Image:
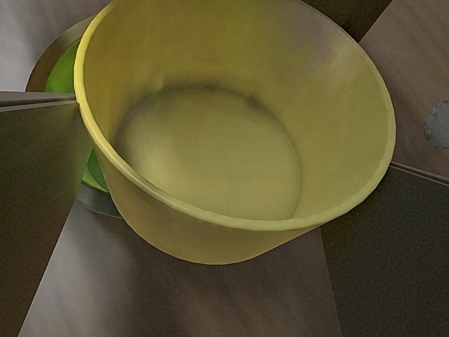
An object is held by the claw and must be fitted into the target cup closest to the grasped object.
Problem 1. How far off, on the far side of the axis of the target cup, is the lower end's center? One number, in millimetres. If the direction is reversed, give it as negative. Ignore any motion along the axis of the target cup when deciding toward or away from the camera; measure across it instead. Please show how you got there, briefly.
Lower end at (208,162), target cup at (144,100)
Gap along the axis ≈ 9.8 mm
Pushed straight in, it lands at (202,174)
Its miss has a component of 60.1 px to the near side
Scale that way ≈ 3.95 px/mm
Offset = 60.1 / 3.95 = 15.2 mm
Answer: -15.2
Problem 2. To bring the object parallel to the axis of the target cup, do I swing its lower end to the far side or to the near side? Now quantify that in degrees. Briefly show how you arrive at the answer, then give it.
Lower end at (208,162)
20 mm back along its center line: (231,103)
If it were straight, that would be at (226,127)
The difference has a component of 26.3 px to the far side
At about 5.31 px/mm, that's 26.3 / 5.31 = 5.0 mm
Its rear end leans asin(5.0 / 20) = 14° that way, so its lower end points to the near side
Answer: far side, 14 deg
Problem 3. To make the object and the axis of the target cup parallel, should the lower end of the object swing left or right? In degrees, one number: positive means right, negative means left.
+1
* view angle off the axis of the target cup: 25 deg
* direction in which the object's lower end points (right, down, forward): [-0.20, 0.62, 0.76]
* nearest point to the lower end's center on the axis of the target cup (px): (145,82)
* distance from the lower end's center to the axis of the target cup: 22.9 mm
